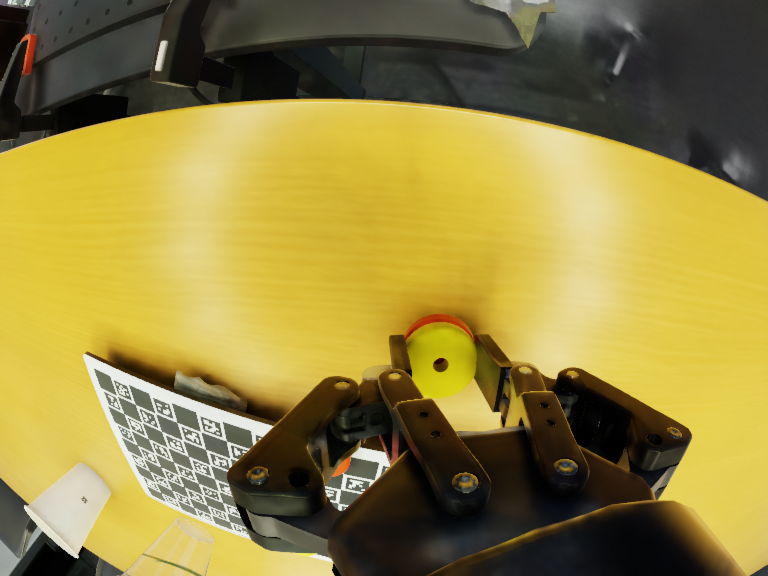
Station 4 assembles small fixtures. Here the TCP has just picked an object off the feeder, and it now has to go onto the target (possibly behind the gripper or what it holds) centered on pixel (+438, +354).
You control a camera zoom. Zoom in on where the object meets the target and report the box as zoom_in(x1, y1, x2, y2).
zoom_in(350, 250, 490, 390)
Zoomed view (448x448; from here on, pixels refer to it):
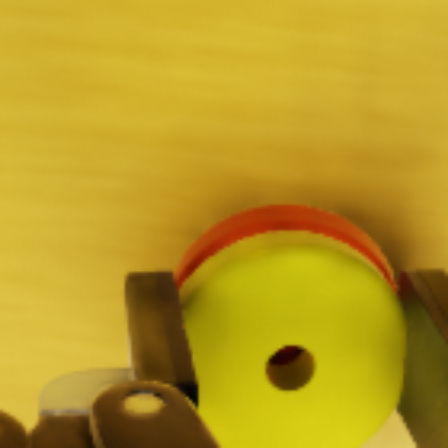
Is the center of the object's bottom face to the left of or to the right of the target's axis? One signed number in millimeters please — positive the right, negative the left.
-1
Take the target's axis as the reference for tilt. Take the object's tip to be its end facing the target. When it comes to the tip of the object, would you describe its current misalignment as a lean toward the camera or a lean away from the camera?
Away
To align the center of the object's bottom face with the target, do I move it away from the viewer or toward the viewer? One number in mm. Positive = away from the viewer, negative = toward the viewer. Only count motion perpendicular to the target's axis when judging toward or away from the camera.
0
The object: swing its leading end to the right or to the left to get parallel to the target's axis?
right
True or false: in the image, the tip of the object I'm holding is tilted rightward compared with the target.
False
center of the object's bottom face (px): [280, 343]
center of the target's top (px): [283, 333]
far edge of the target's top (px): [290, 430]
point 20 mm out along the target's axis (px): [288, 404]
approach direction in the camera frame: [0.10, -0.34, 0.93]
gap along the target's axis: 3 mm
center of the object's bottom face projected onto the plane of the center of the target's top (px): [280, 333]
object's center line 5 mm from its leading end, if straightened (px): [281, 360]
